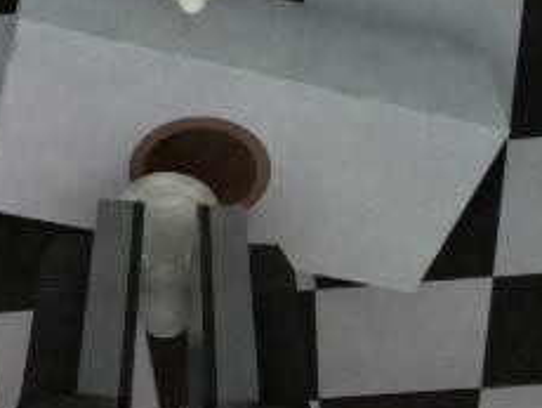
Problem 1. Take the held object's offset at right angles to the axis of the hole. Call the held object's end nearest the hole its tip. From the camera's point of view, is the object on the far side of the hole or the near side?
The far side
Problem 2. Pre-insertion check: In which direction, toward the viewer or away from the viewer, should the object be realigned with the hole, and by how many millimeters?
Toward the viewer, 5 mm
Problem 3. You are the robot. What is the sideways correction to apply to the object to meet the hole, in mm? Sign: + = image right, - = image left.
+5 mm
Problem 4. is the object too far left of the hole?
yes
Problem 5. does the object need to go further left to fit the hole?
no
